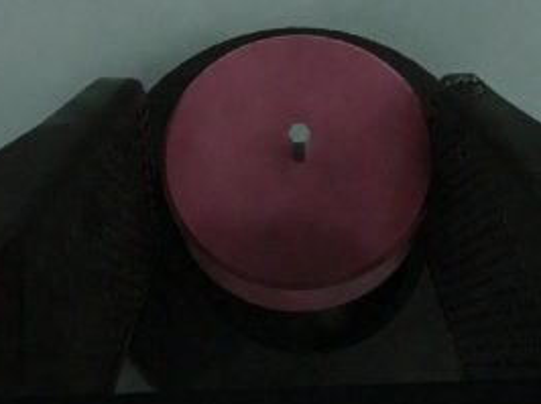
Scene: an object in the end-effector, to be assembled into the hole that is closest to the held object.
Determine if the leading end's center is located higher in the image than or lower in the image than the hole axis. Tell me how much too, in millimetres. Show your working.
Leading end at (300, 188), hole at (309, 229)
Gap along the axis ≈ 8.9 mm
Pushed straight in, it lands at (293, 197)
Its miss has a component of 32.3 px up in the image
Scale that way ≈ 6.48 px/mm
Offset = 32.3 / 6.48 = 5.0 mm
Answer: 5.0 mm higher
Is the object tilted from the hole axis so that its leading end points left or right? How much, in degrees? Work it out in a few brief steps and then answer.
Leading end at (300, 188)
20 mm back along its center line: (298, 132)
If it were straight, that would be at (320, 164)
The difference has a component of 21.6 px left
At about 8.11 px/mm, that's 21.6 / 8.11 = 2.7 mm
Its back end leans asin(2.7 / 20) = 8° that way, so its leading end points right
Answer: 8° right
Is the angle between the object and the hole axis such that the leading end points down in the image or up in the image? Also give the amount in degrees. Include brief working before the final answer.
Leading end at (300, 188)
20 mm back along its center line: (298, 132)
If it were straight, that would be at (320, 164)
The difference has a component of 32.5 px up in the image
At about 8.01 px/mm, that's 32.5 / 8.01 = 4.1 mm
Its back end leans asin(4.1 / 20) = 12° that way, so its leading end points down in the image
Answer: 12° down
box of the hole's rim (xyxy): [186, 111, 427, 354]
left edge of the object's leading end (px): (174, 191)
